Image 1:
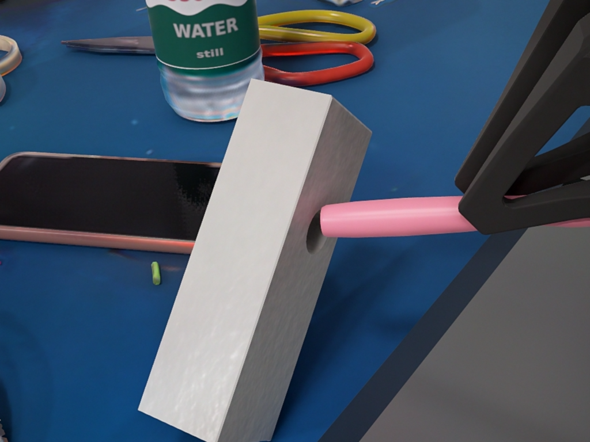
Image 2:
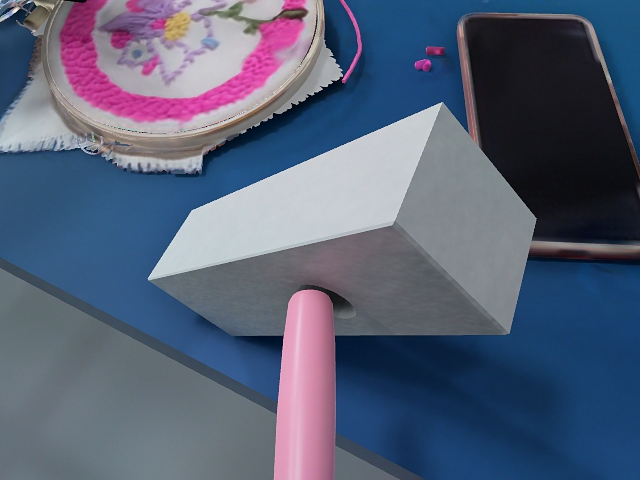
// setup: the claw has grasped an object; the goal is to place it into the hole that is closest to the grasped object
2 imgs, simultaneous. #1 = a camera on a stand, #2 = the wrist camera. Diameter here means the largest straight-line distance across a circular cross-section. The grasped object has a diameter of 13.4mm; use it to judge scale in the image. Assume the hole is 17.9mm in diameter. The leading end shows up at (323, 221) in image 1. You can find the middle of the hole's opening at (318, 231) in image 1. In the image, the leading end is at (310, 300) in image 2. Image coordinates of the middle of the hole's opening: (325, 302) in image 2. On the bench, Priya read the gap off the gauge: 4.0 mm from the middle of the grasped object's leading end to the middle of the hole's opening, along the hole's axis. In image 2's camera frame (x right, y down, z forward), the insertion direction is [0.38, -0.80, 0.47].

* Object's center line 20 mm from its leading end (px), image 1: (377, 218)
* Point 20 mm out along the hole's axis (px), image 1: (366, 245)
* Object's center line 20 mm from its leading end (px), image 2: (308, 371)
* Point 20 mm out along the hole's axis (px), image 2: (297, 366)
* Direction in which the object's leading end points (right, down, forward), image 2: [0.02, -0.79, 0.61]
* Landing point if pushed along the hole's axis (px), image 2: (316, 287)
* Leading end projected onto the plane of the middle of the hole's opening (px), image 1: (313, 218)
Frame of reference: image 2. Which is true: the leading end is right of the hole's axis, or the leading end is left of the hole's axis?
Left
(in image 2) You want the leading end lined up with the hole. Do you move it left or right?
Right
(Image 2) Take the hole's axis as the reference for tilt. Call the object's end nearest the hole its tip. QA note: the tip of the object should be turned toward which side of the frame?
Right
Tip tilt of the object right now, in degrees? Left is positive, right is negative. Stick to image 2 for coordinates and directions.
+19°
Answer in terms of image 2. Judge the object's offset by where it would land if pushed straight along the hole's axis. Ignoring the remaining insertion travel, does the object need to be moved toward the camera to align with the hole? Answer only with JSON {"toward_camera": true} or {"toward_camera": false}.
{"toward_camera": false}
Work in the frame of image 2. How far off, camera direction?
7.0 mm too close to the camera.
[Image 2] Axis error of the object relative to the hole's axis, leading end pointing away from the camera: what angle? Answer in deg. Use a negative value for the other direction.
11
